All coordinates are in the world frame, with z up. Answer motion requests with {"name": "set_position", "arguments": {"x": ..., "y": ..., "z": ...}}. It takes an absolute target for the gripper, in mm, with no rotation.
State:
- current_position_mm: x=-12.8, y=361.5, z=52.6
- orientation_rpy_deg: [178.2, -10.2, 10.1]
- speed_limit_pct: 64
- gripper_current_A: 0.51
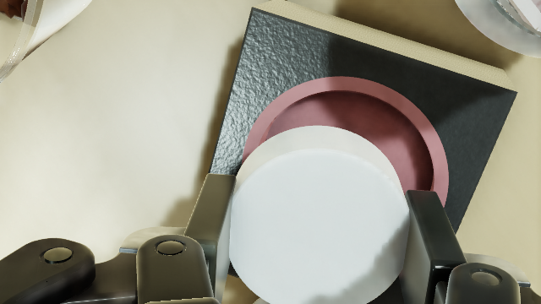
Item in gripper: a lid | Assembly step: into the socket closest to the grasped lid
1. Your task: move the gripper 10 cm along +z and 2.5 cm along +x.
{"name": "set_position", "arguments": {"x": 12.2, "y": 361.5, "z": 152.6}}
